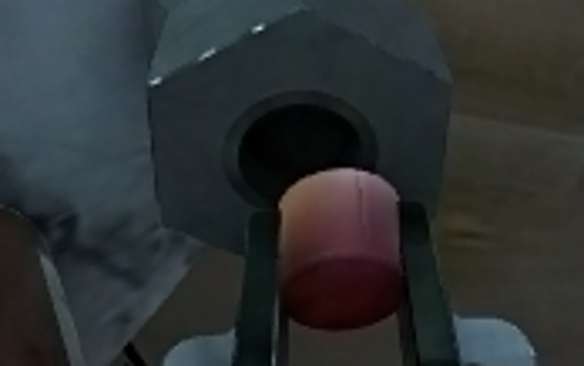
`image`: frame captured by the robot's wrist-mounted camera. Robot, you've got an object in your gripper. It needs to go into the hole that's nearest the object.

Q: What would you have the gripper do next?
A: Swing the object's tail end 10° closer to the camera, pivoting on its leading end. Move the object 7.4 mm left. Then slide it straight in.
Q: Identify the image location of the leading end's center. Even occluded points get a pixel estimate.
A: (338, 209)
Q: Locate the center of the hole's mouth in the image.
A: (300, 157)
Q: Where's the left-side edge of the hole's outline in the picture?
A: (237, 161)
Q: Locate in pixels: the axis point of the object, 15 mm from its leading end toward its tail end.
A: (344, 275)
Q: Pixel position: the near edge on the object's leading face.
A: (336, 168)
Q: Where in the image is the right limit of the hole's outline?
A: (363, 152)
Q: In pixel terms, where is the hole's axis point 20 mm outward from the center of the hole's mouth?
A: (302, 219)
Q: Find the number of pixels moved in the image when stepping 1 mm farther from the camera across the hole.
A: 3.6
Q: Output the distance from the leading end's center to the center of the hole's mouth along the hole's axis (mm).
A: 18.7 mm
